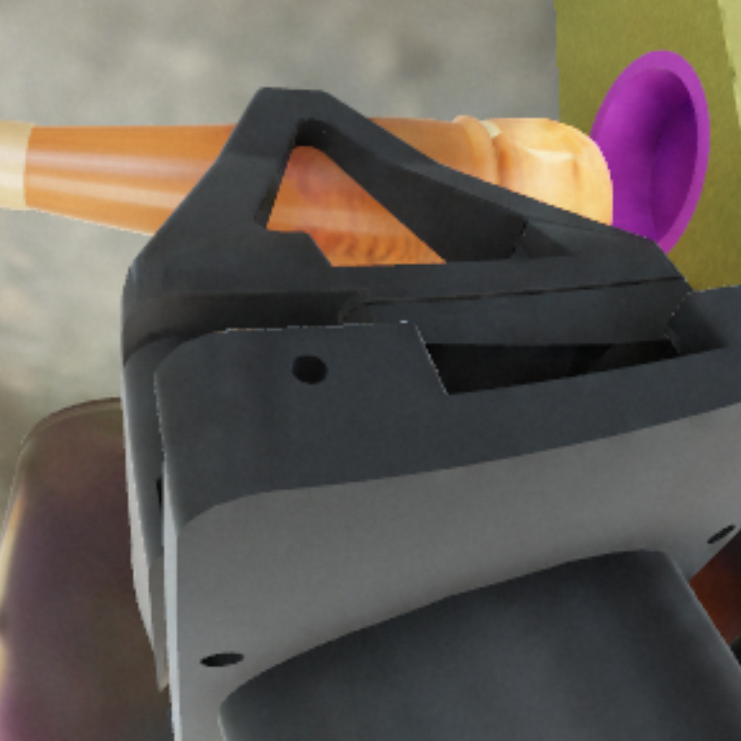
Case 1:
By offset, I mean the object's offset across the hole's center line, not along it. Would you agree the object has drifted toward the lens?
No
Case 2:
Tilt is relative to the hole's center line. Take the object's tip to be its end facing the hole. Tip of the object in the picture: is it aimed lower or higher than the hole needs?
higher
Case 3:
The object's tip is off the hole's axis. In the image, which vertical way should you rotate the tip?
Down
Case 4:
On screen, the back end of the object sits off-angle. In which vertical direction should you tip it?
Up
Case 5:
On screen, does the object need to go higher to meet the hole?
Yes
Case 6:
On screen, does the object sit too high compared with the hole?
No
